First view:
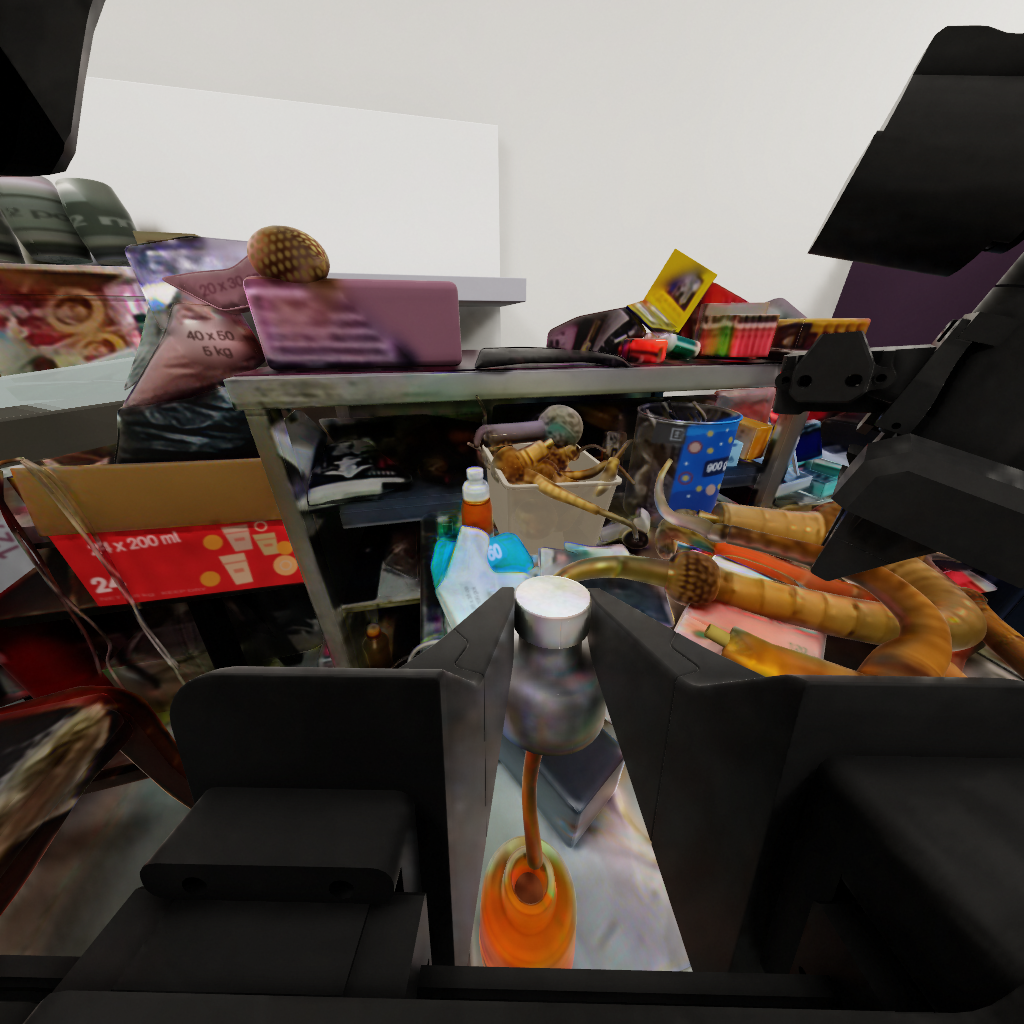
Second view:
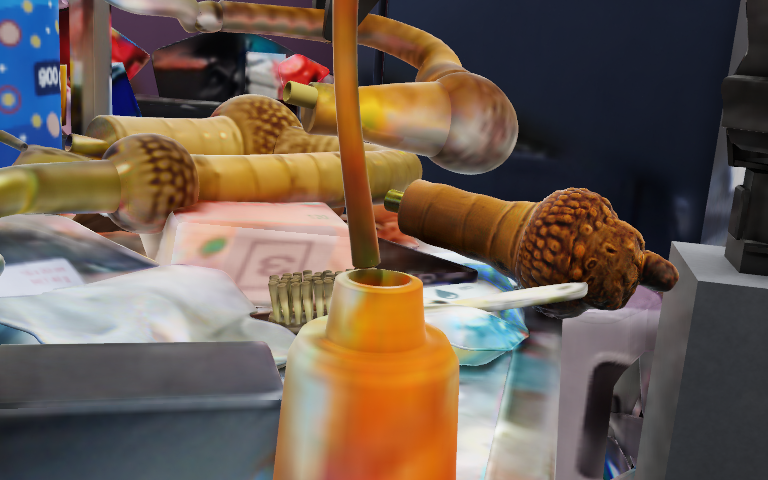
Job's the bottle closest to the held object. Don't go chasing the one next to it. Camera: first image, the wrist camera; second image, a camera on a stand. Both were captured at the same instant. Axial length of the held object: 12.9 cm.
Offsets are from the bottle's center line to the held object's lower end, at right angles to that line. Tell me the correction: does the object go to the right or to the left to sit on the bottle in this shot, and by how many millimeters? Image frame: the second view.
To the right, 3 millimeters
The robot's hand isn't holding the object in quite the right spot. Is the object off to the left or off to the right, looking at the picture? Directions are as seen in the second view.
It's off to the left.
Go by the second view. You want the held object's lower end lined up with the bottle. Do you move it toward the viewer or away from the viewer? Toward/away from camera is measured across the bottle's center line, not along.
Toward
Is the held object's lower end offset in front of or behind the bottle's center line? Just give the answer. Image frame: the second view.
Behind
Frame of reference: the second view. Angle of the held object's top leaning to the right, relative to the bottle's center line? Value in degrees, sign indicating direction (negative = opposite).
-7
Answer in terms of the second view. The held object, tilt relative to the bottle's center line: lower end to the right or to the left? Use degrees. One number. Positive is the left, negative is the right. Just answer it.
-7
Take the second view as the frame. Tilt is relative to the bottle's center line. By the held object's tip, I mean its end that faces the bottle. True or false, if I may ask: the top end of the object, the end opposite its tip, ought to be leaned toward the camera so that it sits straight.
True
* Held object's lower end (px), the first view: x=534, y=860
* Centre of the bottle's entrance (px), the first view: x=529, y=877
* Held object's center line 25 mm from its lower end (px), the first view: x=536, y=821
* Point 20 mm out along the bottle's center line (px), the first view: x=530, y=856
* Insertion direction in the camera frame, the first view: [0.00, 0.88, 0.47]
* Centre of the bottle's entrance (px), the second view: x=379, y=277
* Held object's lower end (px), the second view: x=366, y=267
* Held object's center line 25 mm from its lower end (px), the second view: x=360, y=163
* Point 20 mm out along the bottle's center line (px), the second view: x=385, y=194
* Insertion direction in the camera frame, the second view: [-0.07, 0.97, 0.23]
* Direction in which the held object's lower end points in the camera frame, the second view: [0.05, 0.99, 0.16]
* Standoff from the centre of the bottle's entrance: 1 mm
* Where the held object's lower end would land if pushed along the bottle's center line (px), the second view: x=366, y=271
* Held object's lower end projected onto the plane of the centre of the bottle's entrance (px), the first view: x=534, y=861
